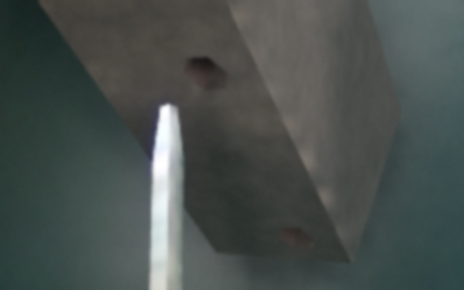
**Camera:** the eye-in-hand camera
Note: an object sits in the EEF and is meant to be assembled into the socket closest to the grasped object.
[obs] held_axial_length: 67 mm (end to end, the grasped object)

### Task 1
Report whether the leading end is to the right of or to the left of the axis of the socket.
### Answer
Left

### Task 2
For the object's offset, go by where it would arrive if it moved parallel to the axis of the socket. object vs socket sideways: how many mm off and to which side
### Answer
2.8 mm, left

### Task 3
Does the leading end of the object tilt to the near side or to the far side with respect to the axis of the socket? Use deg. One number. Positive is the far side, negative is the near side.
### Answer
6

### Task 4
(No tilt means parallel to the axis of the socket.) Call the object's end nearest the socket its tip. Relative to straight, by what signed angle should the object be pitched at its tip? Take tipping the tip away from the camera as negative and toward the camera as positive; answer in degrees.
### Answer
+6°

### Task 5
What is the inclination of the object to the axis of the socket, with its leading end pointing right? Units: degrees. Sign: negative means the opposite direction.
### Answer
-18

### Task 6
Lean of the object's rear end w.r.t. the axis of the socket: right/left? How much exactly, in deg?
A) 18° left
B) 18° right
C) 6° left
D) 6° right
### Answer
B

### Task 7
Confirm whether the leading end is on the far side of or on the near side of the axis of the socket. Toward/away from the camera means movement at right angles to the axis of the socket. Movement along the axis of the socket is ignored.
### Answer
Near side

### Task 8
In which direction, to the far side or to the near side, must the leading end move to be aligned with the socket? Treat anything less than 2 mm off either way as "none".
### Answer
Far side

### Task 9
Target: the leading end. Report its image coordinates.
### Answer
(168, 110)

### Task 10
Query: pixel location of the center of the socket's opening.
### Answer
(205, 74)

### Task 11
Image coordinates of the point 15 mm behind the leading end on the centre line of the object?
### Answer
(167, 212)

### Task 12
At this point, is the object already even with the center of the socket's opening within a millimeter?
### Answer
No

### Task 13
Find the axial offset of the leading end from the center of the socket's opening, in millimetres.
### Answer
14.1

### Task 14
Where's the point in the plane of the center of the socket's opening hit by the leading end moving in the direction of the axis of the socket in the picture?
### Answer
(204, 24)
